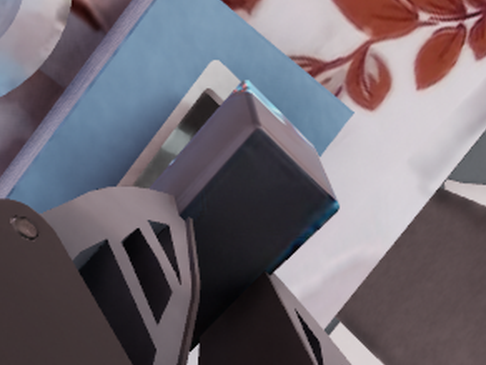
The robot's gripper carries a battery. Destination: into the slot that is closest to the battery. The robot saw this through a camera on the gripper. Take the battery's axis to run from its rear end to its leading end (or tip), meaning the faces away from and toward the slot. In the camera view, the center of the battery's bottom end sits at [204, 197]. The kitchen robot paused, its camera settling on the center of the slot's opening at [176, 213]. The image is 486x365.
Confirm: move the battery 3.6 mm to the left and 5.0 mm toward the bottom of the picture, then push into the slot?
Not yet. Swing the battery's rear end 9° to the right and 12° toward the top of the picture, pivoting on its leading end. Then make that move, and slide it straight in.
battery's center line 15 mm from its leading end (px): [208, 234]
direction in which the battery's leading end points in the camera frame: [-0.02, -0.42, 0.91]
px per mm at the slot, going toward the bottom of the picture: 5.1
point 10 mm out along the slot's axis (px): [185, 225]
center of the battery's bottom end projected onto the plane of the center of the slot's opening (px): [195, 187]
